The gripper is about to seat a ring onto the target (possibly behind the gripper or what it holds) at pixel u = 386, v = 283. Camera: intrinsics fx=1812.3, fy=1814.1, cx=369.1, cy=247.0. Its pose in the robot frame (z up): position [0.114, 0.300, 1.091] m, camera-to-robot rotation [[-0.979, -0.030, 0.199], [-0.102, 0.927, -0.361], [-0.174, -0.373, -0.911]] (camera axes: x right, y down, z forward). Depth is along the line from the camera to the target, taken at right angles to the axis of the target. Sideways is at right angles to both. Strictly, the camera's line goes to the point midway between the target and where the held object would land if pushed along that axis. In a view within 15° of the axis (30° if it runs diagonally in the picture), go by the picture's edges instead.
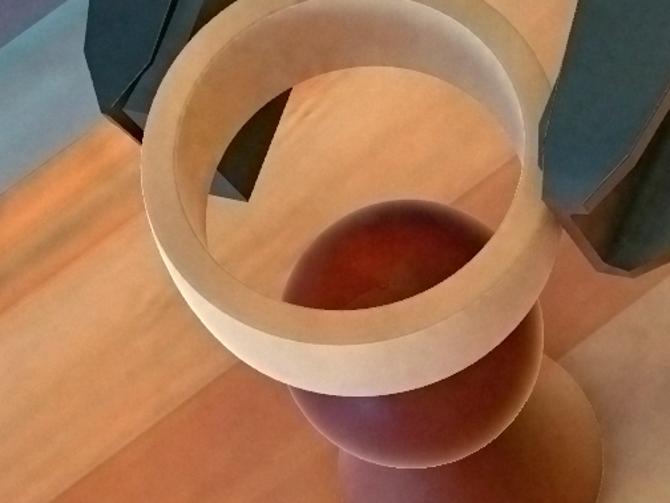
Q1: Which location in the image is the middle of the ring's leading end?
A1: [366, 210]
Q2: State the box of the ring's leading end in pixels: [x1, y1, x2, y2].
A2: [171, 37, 564, 398]
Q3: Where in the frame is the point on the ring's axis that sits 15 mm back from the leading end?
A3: [348, 146]
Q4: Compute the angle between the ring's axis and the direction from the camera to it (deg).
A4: 25°
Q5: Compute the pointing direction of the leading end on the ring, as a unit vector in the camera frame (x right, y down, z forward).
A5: [0.11, 0.39, 0.92]
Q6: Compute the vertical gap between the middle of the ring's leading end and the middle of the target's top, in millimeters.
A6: 10.2 mm
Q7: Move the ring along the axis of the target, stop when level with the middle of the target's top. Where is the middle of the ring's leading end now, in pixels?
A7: [382, 247]
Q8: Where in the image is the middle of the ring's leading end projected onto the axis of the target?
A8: [369, 247]
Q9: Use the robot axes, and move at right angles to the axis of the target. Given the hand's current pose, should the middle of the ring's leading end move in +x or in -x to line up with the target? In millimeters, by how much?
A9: -x, 0.8 mm
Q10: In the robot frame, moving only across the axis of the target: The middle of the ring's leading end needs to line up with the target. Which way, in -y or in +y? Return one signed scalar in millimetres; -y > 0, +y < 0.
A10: -4.2
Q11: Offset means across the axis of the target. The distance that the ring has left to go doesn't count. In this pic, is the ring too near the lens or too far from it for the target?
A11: Too far
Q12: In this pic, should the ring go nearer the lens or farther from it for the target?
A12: Nearer
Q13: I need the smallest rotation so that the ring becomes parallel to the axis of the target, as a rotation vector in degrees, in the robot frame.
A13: [-1, 4, 0]
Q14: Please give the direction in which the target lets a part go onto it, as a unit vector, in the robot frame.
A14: [0.00, 0.00, -1.00]
